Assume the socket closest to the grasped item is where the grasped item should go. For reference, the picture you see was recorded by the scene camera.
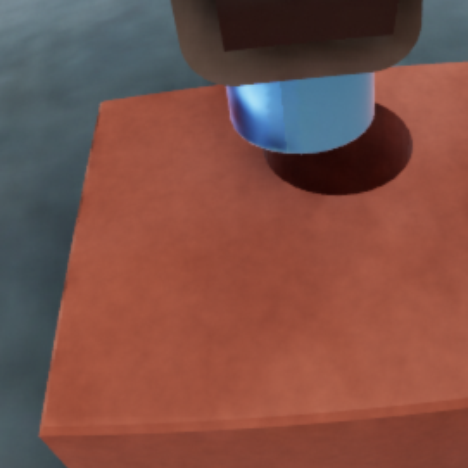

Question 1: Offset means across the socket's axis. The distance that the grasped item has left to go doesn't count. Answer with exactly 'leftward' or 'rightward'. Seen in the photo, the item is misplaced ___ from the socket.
leftward
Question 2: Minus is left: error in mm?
-4 mm
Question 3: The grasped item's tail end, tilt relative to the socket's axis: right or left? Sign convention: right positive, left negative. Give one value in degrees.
1
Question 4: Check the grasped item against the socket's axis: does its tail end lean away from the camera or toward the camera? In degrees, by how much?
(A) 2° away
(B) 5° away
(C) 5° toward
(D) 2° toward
B
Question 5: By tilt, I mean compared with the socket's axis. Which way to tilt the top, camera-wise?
Toward the camera.
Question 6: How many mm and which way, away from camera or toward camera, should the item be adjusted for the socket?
1 mm toward the camera.
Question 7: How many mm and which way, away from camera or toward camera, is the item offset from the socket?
1 mm away from the camera.
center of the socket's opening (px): (337, 141)
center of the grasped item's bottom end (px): (302, 113)
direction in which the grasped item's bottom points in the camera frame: [0.18, 0.69, 0.70]
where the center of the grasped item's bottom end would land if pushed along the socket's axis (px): (304, 135)
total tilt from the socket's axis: 5°
